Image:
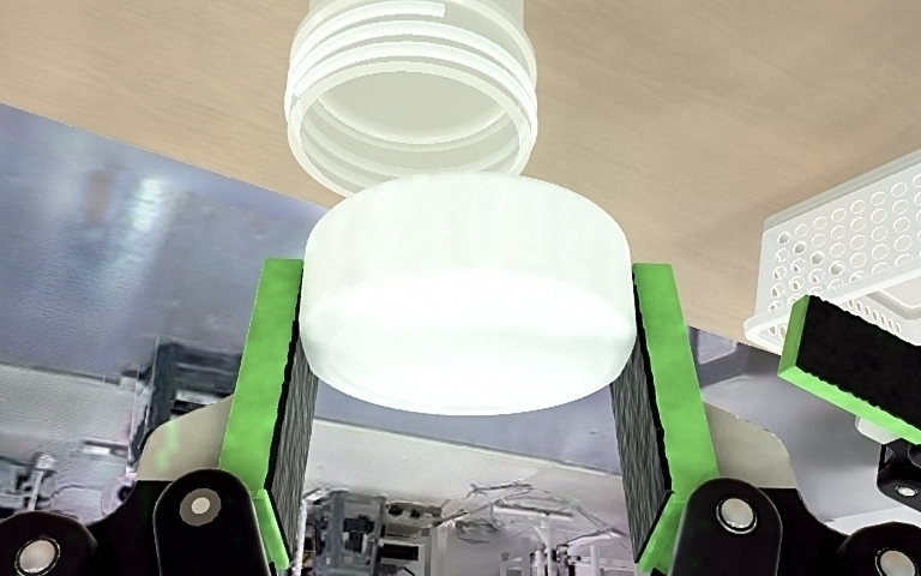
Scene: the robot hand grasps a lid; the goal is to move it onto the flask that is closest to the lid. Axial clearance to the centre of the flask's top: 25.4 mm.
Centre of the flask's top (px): [408, 145]

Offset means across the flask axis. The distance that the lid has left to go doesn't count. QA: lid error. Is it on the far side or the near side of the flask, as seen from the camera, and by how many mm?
Near side, 1.9 mm

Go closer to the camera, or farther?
Farther.
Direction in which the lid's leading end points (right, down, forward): [0.01, -0.88, 0.47]
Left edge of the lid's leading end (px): [307, 257]

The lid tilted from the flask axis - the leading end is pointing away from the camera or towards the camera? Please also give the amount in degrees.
Away, 1.2°

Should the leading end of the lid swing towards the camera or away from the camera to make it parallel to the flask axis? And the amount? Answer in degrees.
Towards, 1.2°
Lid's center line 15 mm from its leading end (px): [466, 342]
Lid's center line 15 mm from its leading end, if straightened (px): [466, 343]
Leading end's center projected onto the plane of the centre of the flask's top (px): [469, 141]
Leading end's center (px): [467, 262]

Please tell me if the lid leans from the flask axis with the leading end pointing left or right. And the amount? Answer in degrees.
Left, 0.3°

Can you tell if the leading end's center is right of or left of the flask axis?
Right
